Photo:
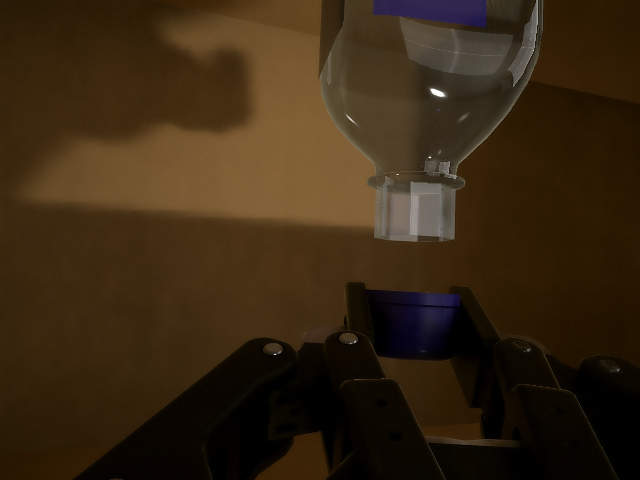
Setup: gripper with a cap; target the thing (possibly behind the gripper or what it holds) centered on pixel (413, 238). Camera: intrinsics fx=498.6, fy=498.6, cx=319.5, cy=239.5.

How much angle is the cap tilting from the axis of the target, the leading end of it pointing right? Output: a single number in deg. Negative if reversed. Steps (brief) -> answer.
Leading end at [410, 291]
20 mm back along its center line: [407, 355]
If it were straight, that would be at [408, 355]
The difference has a component of 0.7 px left
At about 3.22 px/mm, that's 0.7 / 3.22 = 0.2 mm
Its rear end leans asin(0.2 / 20) = 1° that way, so its leading end points right
=> +1
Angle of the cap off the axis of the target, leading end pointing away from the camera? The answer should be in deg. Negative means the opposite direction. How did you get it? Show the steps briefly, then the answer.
If it were straight, the cap would be seen about 91° from end-on
It's seen about 90° from end-on
Its rear end leans 91 - 90 = 1° toward the camera, so its leading end points away from the camera
=> +1
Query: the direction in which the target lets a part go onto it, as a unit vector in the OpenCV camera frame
[0.04, -1.00, 0.08]
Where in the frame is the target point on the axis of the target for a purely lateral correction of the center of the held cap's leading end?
[411, 291]
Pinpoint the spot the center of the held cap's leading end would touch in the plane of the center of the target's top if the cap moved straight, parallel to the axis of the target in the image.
[411, 238]
